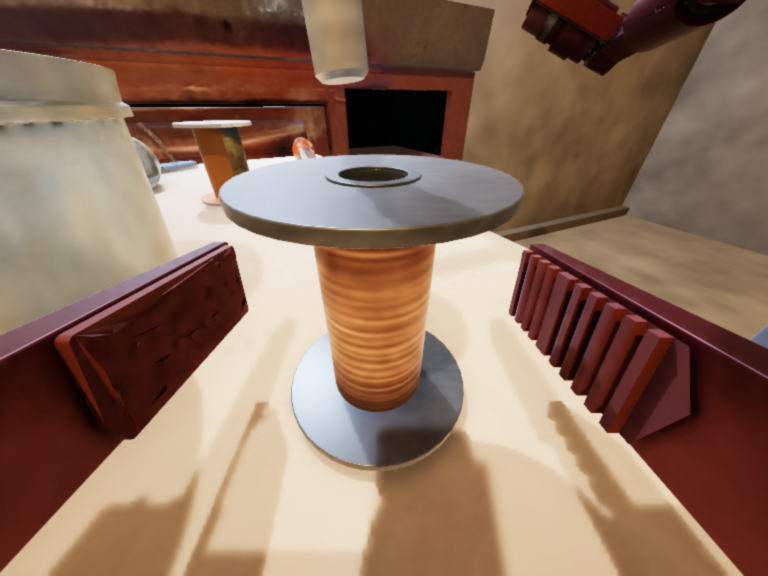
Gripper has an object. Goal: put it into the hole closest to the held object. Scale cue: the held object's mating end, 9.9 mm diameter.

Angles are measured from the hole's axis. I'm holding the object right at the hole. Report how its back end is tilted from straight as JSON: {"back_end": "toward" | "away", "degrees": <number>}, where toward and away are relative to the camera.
{"back_end": "away", "degrees": 4}
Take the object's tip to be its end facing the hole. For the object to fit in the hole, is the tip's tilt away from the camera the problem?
No
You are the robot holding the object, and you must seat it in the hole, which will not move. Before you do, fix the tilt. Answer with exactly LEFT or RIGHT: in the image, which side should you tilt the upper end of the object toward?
RIGHT
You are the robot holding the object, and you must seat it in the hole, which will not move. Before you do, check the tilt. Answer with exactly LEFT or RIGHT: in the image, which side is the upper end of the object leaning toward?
LEFT
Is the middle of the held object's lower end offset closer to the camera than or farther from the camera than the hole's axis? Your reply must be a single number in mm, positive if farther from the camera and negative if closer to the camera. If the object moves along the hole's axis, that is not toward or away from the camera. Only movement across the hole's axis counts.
8
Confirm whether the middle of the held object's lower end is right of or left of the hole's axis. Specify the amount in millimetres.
5 mm left
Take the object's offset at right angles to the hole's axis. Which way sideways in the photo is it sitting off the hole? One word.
left
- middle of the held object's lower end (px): [343, 80]
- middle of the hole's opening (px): [373, 173]
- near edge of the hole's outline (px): [375, 181]
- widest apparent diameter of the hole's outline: 69 px
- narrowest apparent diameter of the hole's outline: 15 px
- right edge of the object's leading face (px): [369, 77]
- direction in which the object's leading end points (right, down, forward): [0.10, 0.85, 0.52]
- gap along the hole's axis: 15 mm
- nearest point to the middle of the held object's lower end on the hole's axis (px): [371, 77]
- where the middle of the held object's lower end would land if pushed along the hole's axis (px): [348, 166]
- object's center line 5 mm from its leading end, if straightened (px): [340, 45]
